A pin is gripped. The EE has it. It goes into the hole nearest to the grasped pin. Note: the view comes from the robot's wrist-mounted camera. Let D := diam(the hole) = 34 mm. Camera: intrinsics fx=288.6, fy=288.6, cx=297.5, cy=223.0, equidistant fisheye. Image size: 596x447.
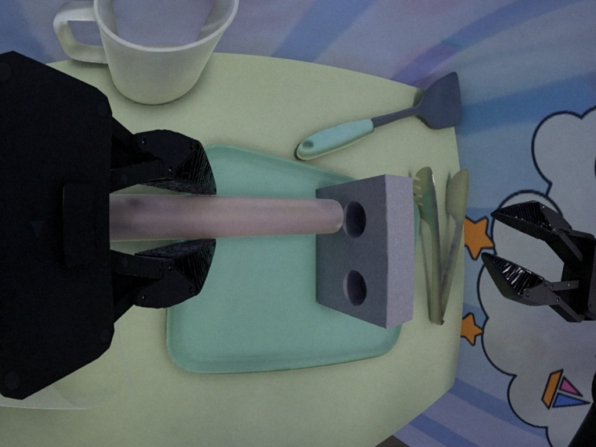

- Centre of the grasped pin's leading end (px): (333, 216)
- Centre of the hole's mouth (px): (353, 219)
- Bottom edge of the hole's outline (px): (353, 239)
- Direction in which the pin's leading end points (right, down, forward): [0.84, -0.02, 0.54]
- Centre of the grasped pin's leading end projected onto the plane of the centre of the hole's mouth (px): (345, 216)

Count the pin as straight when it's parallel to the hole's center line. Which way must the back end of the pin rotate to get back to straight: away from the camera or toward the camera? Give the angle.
Away from the camera, 4°

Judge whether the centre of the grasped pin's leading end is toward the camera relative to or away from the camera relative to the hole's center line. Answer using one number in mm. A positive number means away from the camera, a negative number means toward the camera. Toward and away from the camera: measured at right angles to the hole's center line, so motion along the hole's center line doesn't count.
11

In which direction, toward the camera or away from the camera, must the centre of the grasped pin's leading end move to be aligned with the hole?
Toward

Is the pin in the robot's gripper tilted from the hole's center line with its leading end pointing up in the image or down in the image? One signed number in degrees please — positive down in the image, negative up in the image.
0
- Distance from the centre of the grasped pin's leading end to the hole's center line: 11 mm
